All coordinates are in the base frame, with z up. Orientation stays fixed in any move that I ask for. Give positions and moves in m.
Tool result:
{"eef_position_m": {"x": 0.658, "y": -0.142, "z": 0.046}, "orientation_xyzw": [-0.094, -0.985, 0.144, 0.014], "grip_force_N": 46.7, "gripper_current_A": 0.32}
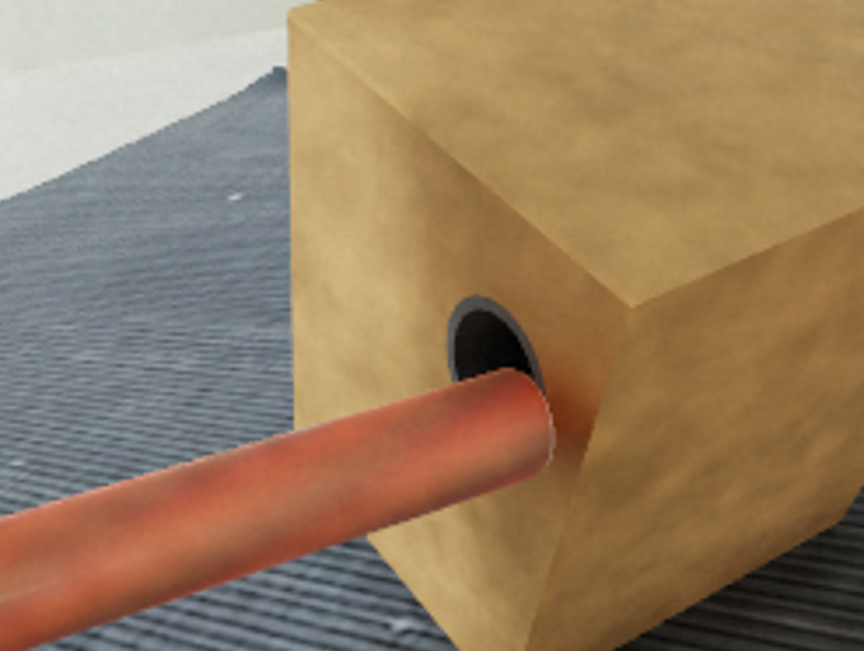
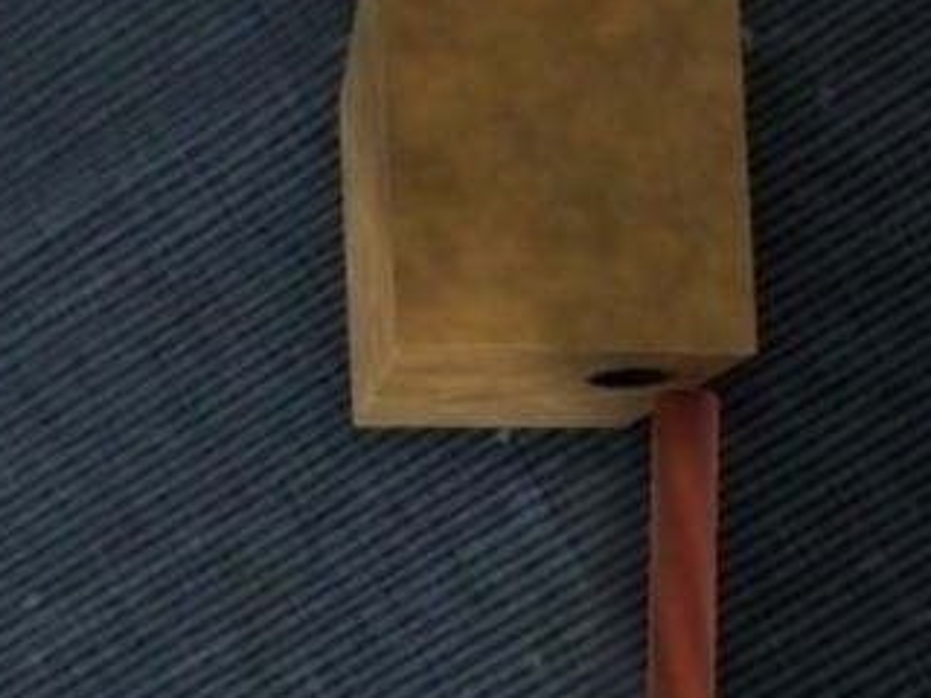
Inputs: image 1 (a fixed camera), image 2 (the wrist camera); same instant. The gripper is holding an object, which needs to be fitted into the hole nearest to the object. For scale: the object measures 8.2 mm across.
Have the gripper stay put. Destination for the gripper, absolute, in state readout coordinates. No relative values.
{"x": 0.658, "y": -0.142, "z": 0.046}
